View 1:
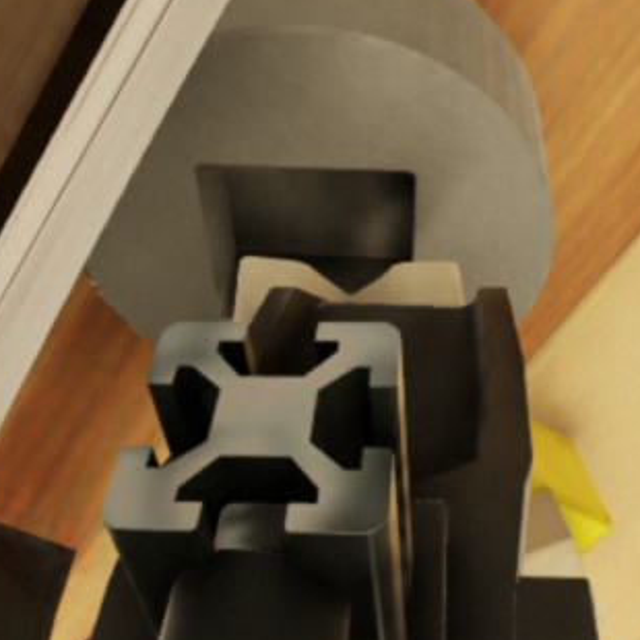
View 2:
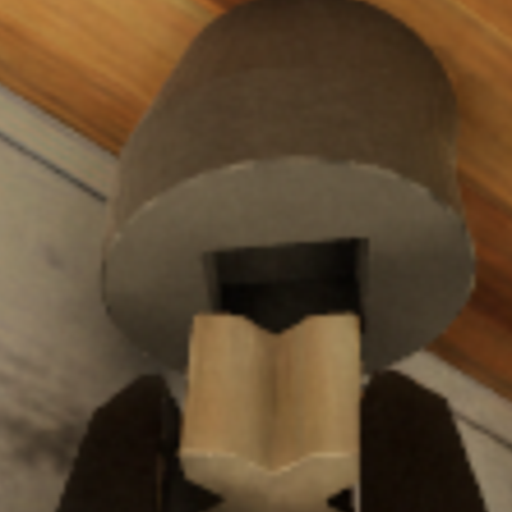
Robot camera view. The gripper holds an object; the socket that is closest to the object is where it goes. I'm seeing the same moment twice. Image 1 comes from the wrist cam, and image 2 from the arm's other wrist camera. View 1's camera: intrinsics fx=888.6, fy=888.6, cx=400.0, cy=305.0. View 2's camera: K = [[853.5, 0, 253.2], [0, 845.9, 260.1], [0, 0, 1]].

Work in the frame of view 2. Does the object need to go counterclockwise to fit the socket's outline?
Yes
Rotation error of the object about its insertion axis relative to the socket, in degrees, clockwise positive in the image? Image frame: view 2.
+3.4
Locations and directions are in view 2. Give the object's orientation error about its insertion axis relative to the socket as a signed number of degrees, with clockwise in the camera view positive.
3.4°
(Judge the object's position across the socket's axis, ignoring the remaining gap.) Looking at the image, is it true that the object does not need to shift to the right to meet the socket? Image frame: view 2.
No
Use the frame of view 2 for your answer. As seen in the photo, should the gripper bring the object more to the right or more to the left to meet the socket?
It should bring it more to the right.
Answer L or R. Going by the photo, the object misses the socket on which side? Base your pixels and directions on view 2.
L
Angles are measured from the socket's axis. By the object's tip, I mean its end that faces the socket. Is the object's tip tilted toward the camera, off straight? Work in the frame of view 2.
No.
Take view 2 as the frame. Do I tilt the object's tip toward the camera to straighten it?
Yes.
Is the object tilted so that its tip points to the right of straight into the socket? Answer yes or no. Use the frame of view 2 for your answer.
yes
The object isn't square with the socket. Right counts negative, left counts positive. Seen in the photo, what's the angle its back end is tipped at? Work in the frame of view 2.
3.5°
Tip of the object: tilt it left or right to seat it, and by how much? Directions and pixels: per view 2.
Left by 3.5°
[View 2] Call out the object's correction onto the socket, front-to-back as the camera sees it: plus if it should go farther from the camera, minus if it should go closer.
+6.2 mm
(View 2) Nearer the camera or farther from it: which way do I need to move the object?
Farther from it.
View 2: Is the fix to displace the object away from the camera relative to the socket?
Yes
